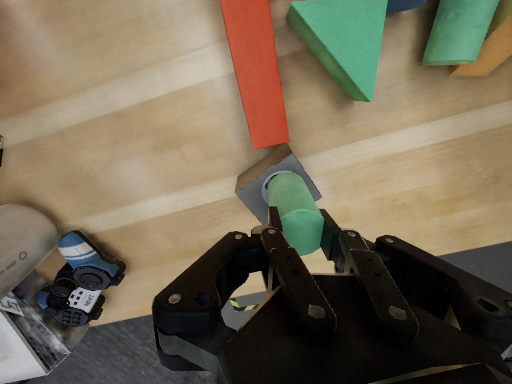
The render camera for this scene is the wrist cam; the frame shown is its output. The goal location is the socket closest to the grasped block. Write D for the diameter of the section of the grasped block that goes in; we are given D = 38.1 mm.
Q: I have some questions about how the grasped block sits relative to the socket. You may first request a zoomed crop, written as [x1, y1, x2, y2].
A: [250, 130, 370, 250]
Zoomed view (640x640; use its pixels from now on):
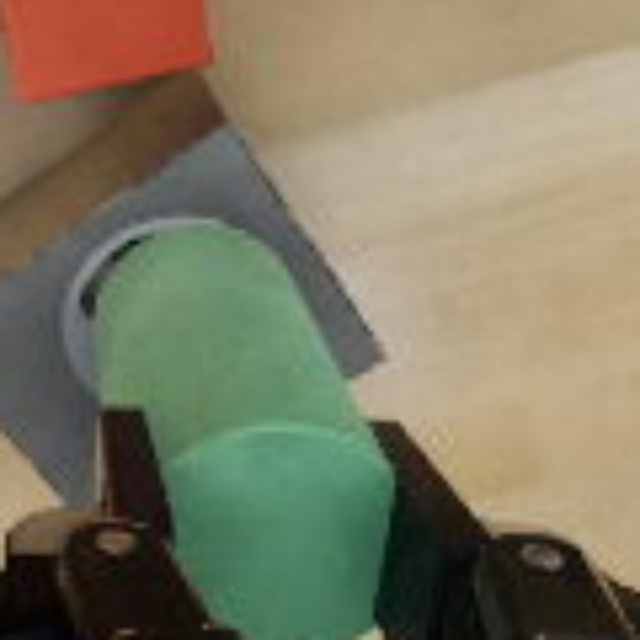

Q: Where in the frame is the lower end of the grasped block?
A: (194, 318)

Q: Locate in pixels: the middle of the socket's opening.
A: (176, 324)

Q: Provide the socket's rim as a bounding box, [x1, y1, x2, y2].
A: [75, 228, 278, 413]

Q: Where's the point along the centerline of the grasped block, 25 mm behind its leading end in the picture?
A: (213, 380)

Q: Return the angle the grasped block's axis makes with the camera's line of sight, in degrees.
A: 26

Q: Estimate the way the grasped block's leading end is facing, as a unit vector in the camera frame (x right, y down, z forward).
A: [0.00, -0.43, 0.90]

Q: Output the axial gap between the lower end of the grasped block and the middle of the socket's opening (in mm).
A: 3.5

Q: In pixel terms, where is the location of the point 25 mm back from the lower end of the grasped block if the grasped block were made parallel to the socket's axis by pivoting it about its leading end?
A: (214, 380)

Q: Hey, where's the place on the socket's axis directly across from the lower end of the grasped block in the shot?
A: (178, 332)

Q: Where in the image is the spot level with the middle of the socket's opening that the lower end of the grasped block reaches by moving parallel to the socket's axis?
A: (192, 310)

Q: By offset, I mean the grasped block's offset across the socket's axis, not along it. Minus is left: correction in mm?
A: -3.6 mm

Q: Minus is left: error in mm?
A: 3.6 mm

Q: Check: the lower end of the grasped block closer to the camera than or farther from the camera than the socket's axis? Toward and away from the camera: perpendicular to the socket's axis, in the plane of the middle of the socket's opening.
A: closer
